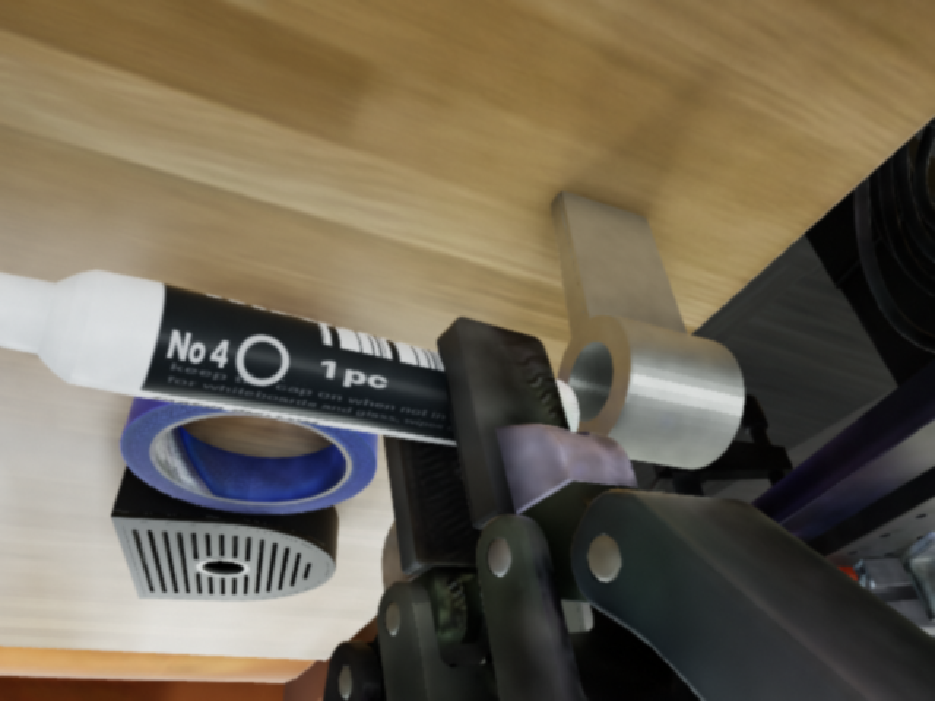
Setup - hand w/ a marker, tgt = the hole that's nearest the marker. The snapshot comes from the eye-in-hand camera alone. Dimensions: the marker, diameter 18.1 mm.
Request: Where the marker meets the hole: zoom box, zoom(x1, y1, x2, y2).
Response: zoom(220, 121, 800, 701)
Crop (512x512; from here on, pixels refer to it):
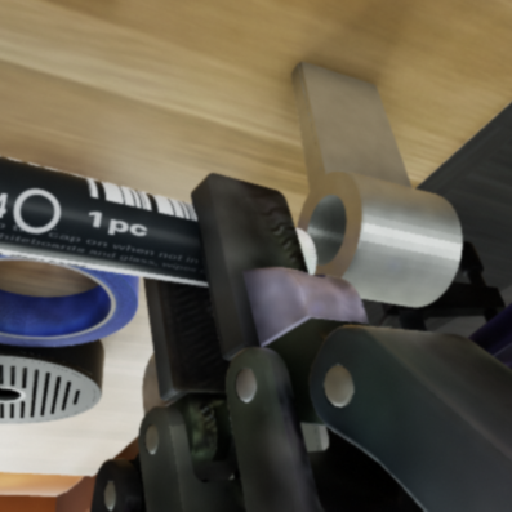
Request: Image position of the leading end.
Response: [290, 264]
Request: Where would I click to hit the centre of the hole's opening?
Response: [325, 229]
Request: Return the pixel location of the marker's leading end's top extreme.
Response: [298, 228]
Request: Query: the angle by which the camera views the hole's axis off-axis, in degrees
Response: 59 degrees
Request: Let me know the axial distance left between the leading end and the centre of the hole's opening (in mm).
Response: 14.6 mm
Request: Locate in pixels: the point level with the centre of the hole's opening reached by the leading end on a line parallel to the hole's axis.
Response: [340, 273]
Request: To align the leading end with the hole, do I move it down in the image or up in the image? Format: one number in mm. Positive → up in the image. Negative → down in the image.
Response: 10.6
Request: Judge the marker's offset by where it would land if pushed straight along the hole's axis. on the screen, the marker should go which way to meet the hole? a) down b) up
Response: b
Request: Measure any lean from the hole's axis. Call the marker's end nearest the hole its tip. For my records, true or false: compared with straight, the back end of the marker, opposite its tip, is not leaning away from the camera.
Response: True
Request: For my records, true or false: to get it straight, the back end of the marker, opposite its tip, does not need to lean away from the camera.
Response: False
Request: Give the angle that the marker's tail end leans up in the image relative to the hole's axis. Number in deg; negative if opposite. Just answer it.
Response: 1
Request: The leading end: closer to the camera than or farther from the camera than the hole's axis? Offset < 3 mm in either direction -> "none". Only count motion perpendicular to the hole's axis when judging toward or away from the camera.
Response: closer
